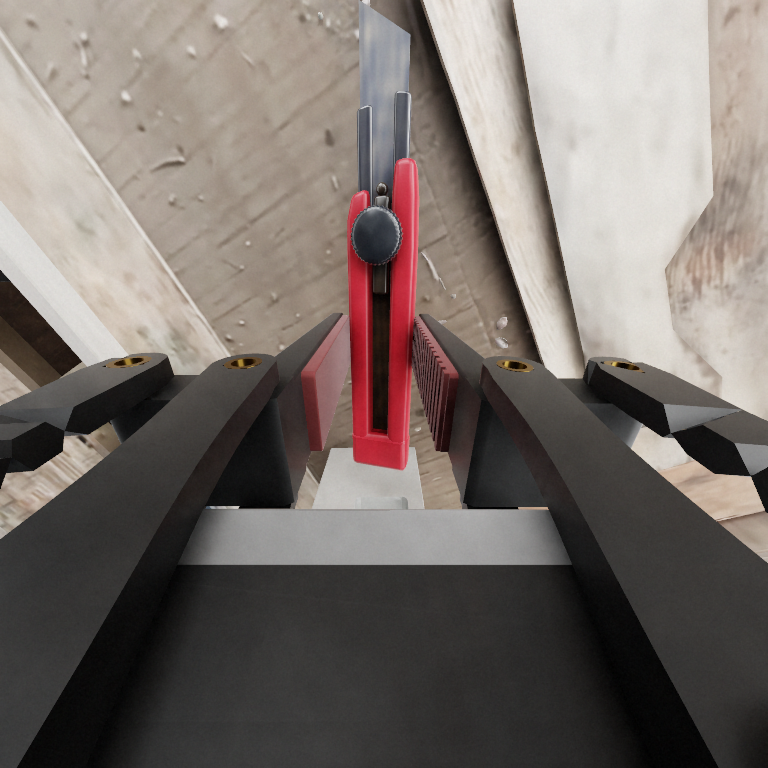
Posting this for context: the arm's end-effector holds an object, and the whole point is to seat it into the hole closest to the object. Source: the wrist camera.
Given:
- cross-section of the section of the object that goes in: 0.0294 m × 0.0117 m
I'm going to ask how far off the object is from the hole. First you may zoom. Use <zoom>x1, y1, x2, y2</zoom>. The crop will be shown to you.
<zoom>280, 270, 570, 560</zoom>
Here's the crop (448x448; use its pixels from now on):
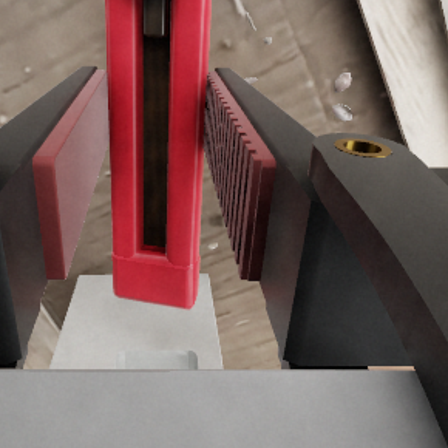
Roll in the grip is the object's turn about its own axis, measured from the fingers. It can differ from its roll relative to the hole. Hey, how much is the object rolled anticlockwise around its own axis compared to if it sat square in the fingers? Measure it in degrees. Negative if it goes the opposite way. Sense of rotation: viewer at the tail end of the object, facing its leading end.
-16
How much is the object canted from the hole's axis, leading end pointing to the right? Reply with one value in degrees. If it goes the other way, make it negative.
-2
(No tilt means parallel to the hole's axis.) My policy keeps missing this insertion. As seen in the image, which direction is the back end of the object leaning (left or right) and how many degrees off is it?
Right, 2 degrees
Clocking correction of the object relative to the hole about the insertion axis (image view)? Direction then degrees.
CCW 15 deg
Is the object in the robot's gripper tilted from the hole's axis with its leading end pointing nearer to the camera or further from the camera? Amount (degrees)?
nearer, 2°
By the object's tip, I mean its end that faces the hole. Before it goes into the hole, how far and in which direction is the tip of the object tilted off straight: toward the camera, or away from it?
2° toward the camera
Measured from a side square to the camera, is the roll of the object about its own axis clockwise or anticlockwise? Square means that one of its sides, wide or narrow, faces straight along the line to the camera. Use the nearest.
clockwise
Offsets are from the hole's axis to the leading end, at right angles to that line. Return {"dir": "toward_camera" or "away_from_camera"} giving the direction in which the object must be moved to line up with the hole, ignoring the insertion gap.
{"dir": "toward_camera"}
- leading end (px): (155, 297)
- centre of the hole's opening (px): (156, 363)
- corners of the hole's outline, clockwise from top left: (116, 350), (196, 350), (199, 377), (112, 377)
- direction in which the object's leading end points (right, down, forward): [-0.01, 0.94, 0.34]
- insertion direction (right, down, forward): [0.02, 0.93, 0.37]
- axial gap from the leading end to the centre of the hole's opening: 26 mm
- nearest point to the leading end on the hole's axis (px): (154, 306)
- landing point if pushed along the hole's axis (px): (156, 353)
